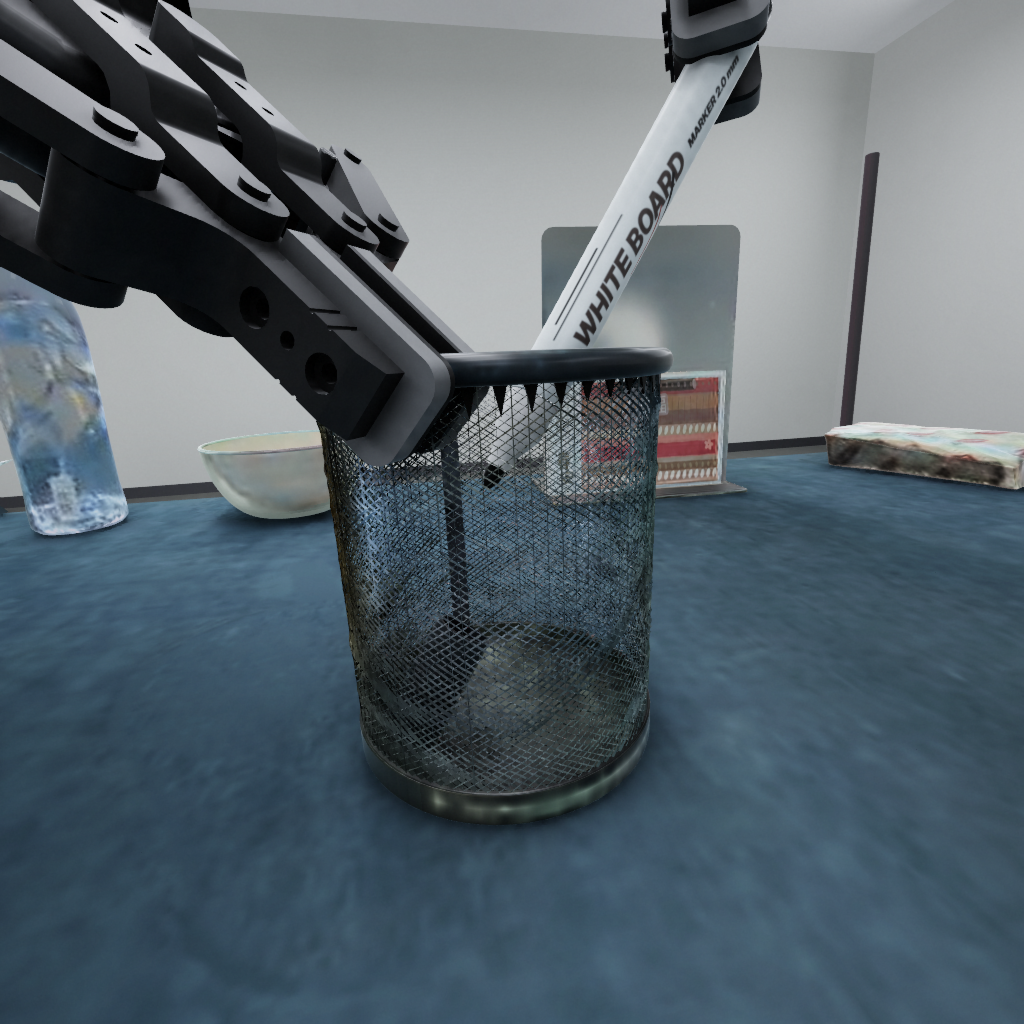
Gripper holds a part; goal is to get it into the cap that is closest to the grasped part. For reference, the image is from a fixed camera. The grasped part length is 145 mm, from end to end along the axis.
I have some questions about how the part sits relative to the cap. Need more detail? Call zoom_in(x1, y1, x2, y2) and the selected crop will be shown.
zoom_in(260, 340, 630, 710)
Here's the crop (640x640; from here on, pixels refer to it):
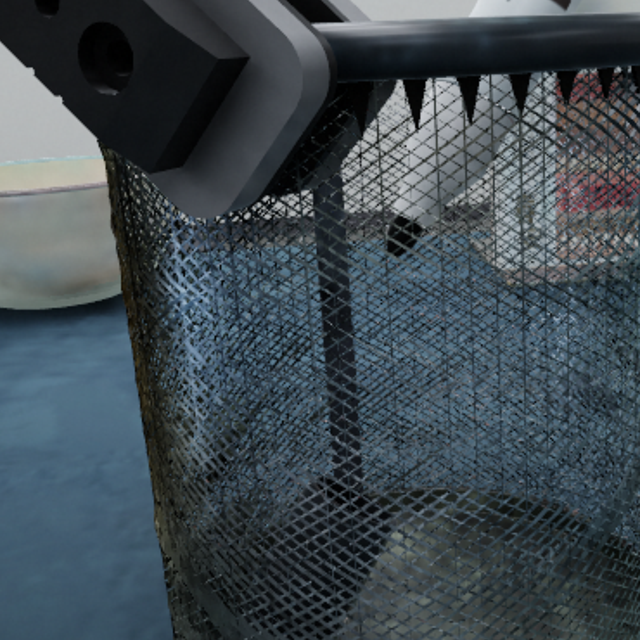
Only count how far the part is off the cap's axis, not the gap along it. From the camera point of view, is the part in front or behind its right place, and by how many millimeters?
Behind, 2.4 mm
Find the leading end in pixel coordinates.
[391, 256]
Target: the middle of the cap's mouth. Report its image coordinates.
[354, 500]
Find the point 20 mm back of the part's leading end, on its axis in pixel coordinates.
[454, 139]
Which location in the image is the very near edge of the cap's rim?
[351, 511]
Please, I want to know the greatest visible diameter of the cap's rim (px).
87
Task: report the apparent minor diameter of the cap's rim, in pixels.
21
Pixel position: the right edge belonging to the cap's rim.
[392, 520]
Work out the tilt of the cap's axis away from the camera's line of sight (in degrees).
76
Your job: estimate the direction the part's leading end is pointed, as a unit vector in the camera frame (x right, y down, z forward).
[-0.48, 0.88, -0.02]
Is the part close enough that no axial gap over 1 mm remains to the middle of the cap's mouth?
no
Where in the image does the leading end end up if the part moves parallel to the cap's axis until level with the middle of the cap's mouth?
[283, 457]
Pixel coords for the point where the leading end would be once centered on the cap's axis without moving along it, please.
[464, 296]
